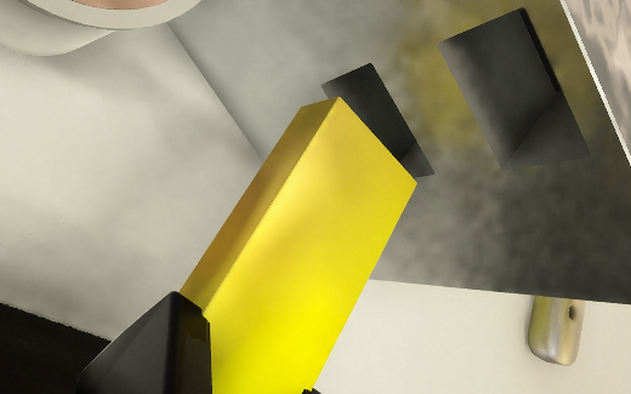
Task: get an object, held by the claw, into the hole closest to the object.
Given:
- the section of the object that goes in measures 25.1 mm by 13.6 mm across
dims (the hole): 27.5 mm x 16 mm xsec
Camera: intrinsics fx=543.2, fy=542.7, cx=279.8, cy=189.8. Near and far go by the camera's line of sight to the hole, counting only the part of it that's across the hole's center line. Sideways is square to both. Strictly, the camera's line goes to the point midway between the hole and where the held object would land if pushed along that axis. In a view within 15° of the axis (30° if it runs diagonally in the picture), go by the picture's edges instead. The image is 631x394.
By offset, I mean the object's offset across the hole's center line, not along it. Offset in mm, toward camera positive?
4.0 mm

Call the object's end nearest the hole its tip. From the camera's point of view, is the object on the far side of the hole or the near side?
The near side

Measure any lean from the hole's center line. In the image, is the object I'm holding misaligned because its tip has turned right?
No

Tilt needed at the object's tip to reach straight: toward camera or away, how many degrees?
Away, 8°

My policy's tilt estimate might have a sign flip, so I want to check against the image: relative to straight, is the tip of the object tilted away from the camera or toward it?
The tip is tilted toward the camera.

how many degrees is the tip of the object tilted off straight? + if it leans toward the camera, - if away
+8°
